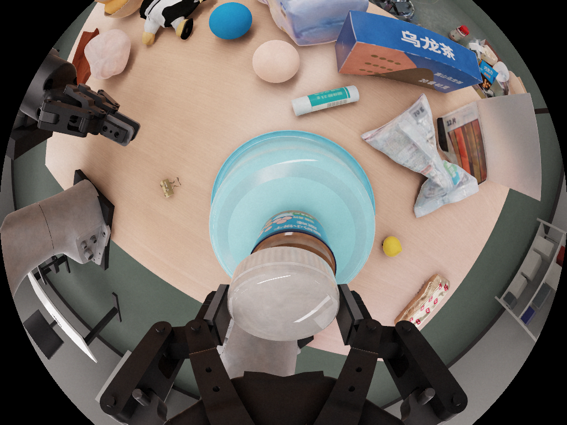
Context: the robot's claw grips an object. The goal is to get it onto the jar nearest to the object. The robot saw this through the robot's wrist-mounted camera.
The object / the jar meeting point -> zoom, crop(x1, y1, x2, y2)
crop(200, 210, 370, 380)
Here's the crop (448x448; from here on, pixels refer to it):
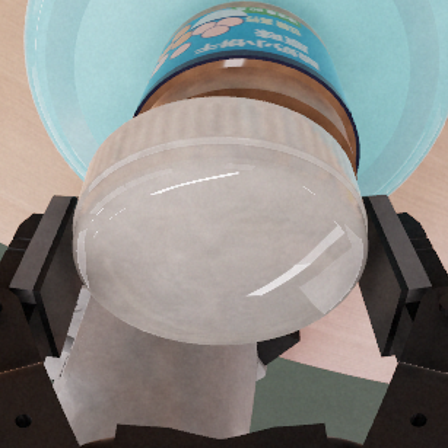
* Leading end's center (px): (220, 206)
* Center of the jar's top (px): (241, 190)
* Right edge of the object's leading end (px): (353, 205)
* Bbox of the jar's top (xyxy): [127, 87, 356, 269]
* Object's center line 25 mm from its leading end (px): (220, 284)
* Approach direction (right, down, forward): [0.06, -0.29, 0.95]
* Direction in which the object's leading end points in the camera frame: [0.00, -0.40, 0.92]
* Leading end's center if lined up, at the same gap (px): (240, 205)
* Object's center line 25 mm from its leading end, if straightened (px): (213, 276)

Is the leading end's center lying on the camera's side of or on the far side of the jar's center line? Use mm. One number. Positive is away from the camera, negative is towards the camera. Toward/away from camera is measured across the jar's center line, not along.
0.8

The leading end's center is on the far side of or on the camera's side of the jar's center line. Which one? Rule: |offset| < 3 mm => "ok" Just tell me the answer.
ok

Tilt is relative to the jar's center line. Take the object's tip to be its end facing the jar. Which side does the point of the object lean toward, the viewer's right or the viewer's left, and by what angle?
The viewer's left, 4°

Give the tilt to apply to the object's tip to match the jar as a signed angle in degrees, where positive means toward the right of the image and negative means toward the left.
+4°

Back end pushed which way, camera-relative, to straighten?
Toward the camera.

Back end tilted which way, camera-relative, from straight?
Away from the camera.

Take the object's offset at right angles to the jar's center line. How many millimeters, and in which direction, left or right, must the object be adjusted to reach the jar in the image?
5.3 mm, right

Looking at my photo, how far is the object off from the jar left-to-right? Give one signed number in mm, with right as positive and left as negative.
-5.3 mm
